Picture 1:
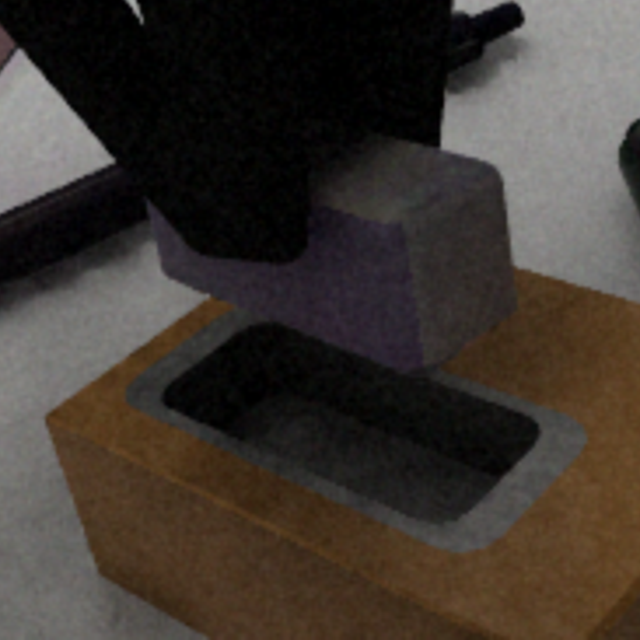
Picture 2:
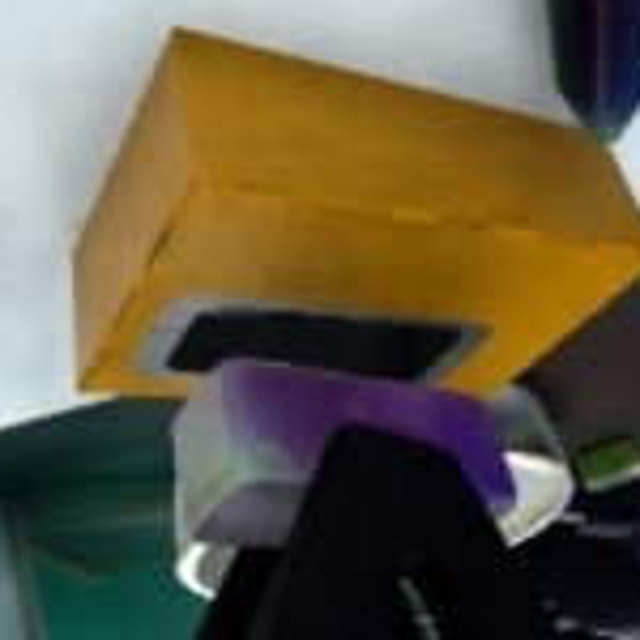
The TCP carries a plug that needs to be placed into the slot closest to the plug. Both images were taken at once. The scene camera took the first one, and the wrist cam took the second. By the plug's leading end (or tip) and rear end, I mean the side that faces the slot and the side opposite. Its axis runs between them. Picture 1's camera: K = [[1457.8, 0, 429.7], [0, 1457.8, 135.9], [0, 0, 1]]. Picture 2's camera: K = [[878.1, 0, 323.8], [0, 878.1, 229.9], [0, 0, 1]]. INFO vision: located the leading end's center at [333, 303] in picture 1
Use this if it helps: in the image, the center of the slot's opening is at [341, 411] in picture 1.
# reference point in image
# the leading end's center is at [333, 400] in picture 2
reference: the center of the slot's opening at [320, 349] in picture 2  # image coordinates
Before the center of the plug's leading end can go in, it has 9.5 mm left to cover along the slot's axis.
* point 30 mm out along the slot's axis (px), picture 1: [276, 137]
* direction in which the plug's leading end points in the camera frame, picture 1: [0.13, 0.92, 0.36]
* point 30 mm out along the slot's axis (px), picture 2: [371, 584]
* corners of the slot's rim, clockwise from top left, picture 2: [203, 303], [472, 329], [411, 385], [158, 371]
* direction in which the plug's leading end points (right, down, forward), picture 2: [-0.20, -0.73, 0.66]
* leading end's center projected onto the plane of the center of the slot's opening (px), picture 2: [319, 333]
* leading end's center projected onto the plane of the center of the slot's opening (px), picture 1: [351, 382]

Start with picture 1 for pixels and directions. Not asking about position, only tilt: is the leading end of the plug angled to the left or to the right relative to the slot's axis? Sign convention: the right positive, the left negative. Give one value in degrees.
-3

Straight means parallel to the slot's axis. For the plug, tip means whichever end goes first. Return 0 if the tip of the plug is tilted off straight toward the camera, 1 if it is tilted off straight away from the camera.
0

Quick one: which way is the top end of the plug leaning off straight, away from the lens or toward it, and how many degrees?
Away from the lens, 5°

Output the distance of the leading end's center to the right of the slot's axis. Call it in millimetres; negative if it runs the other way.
1.6

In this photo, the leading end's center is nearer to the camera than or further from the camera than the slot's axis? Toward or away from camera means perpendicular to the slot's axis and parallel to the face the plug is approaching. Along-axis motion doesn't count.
further

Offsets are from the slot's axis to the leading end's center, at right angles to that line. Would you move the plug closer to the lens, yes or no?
Yes

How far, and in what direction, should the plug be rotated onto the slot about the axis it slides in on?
4 degrees counterclockwise

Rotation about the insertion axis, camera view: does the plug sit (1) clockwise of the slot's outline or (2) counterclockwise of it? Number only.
1
